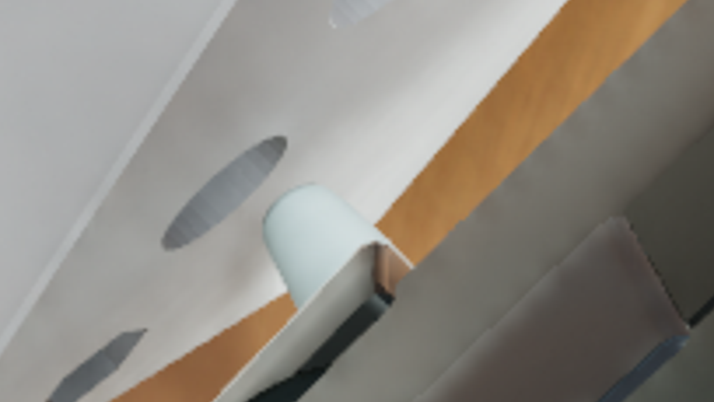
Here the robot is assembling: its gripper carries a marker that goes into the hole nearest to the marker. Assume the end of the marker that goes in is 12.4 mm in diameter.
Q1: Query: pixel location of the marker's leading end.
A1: [290, 205]

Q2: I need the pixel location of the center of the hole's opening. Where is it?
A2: [225, 193]

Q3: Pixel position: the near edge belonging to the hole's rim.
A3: [210, 179]

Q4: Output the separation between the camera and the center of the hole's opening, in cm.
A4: 13.4 cm

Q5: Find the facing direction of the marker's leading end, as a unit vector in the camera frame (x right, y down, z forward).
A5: [-0.59, -0.74, 0.33]

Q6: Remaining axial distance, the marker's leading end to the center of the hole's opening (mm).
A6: 4.0 mm

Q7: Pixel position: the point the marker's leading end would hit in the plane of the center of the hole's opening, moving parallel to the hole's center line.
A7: [260, 173]

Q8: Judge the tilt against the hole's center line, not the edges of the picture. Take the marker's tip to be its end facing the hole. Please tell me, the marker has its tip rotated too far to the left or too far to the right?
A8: Too far to the right.

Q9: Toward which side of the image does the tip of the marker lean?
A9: Right

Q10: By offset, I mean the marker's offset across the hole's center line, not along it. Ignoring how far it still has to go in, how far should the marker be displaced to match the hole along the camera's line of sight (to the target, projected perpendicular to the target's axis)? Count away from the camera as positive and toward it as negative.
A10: -3.6 mm

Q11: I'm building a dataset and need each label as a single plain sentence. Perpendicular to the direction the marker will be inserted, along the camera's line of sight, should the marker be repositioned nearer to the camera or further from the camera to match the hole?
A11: It should be repositioned nearer to the camera.

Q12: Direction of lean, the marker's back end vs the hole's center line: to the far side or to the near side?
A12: near side
